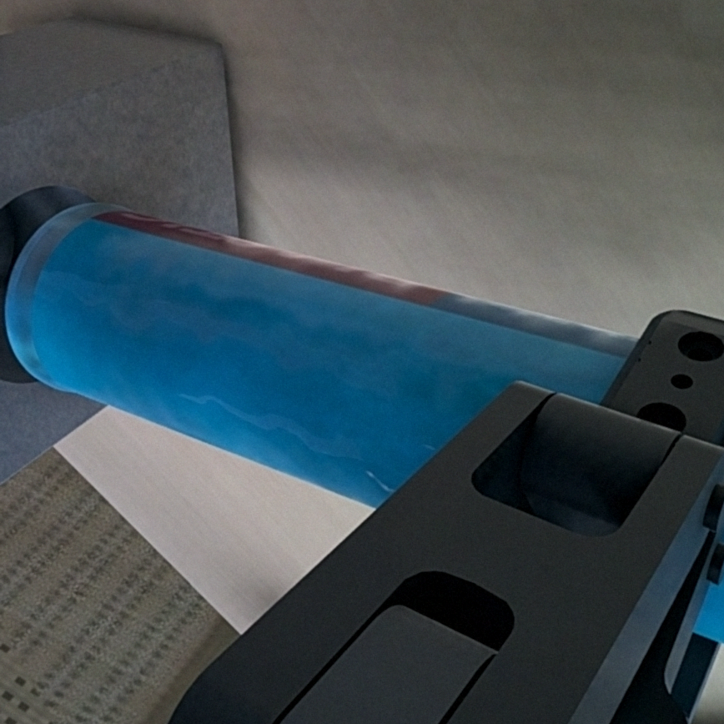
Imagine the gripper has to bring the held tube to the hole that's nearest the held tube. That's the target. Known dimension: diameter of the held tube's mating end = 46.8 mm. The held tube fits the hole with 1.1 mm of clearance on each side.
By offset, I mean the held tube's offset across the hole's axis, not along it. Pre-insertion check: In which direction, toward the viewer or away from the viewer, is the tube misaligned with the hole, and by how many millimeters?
Away from the viewer, 6.1 mm
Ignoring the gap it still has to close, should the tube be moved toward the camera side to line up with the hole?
Yes
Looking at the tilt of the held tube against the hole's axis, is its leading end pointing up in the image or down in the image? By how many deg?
down, 1°
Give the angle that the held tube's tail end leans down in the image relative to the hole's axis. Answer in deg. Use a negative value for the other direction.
-1
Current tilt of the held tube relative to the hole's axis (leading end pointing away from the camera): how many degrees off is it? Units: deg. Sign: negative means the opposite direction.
5
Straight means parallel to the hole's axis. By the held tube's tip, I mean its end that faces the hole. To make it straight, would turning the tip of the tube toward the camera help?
Yes
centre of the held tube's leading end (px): (84, 295)
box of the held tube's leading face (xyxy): [1, 201, 154, 386]
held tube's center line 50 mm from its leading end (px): (241, 344)
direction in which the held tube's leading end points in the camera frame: [-0.86, -0.24, 0.45]
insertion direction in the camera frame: [-0.89, -0.26, 0.37]
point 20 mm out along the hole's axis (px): (109, 307)
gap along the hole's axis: 0.0066 m
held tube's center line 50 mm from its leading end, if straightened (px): (252, 350)
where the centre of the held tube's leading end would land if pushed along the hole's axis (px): (65, 288)
